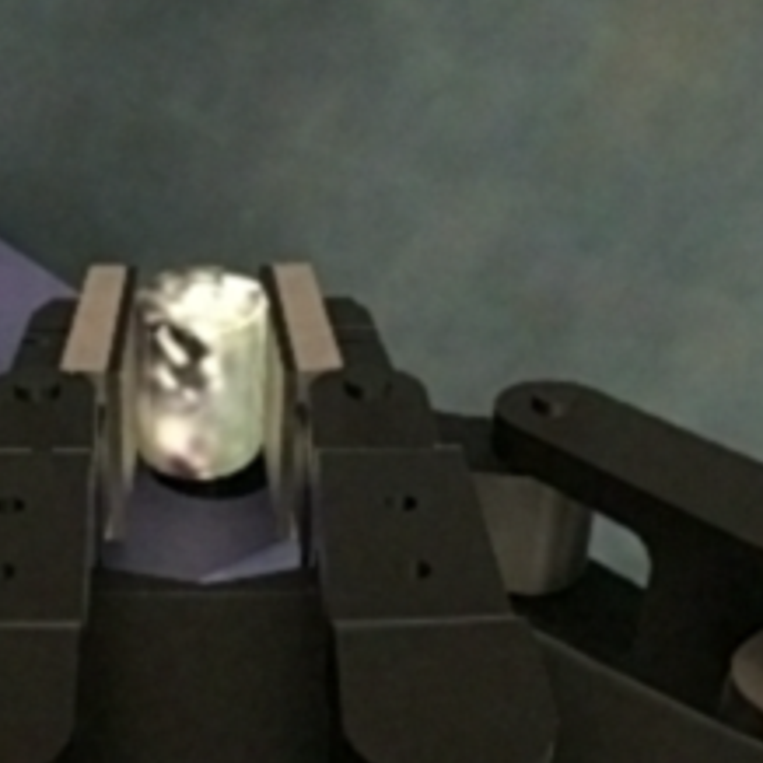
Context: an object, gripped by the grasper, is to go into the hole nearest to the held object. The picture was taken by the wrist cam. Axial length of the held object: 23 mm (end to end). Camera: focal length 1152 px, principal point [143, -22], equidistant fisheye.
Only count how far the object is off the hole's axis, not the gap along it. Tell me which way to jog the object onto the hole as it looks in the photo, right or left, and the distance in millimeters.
Right, 2 millimeters
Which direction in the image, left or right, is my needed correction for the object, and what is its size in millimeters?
Right, 2 mm
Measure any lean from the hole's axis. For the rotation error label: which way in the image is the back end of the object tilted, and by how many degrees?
Left, 4°
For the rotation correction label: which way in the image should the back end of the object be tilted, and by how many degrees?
Right, 4°
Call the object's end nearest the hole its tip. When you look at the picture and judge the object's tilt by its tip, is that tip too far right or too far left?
The tip is too far right.
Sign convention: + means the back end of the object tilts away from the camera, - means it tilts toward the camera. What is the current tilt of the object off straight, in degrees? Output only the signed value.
-5
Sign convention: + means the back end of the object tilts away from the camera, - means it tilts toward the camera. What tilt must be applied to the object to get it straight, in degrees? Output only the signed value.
+5
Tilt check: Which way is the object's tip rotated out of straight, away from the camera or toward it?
The tip is rotated 5° away from the camera.
